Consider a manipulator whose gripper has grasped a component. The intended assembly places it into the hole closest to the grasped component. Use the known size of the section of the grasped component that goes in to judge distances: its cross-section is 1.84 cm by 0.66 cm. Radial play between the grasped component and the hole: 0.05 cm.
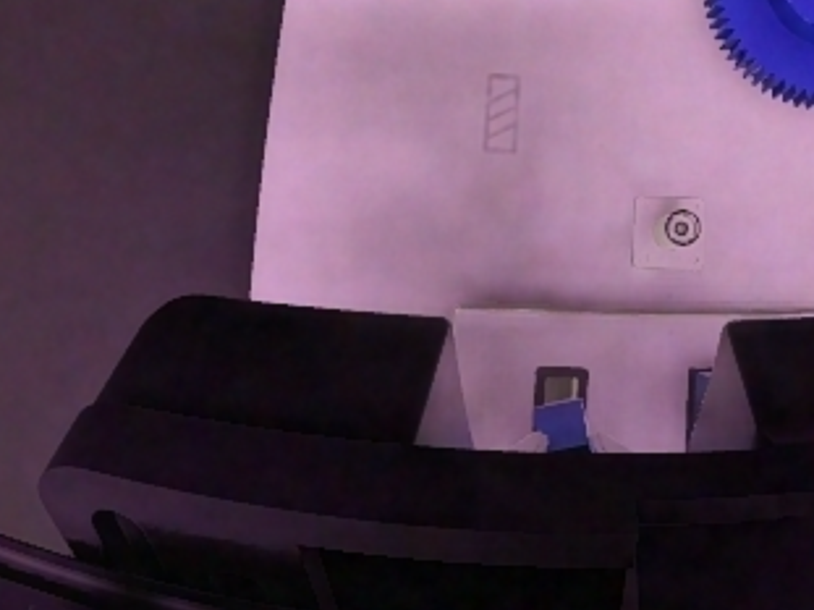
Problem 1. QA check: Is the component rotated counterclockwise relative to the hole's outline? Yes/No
Yes

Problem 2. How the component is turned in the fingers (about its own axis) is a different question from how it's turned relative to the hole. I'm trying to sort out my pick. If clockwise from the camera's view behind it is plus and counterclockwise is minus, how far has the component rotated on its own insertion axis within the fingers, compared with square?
-13°

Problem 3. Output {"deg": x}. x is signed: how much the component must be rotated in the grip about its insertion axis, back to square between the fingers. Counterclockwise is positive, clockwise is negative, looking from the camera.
{"deg": -13}

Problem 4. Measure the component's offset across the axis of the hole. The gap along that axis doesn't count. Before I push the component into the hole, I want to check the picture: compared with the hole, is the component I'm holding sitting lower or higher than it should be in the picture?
lower

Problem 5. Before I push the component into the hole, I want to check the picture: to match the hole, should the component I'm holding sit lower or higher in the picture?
higher

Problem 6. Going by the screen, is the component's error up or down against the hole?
The error is down on the screen.
